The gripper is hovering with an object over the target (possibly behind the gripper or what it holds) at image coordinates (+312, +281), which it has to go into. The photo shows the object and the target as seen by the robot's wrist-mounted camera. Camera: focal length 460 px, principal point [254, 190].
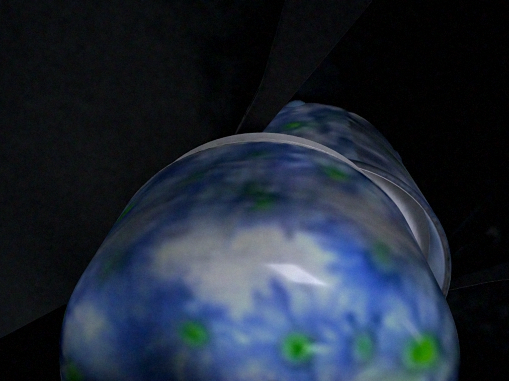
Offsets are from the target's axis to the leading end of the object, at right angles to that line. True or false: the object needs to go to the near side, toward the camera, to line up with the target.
False
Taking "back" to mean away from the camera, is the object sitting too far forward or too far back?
too far forward
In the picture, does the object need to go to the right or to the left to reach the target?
It needs to go to the right.
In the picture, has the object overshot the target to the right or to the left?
It has overshot to the left.
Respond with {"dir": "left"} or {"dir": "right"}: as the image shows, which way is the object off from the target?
{"dir": "left"}
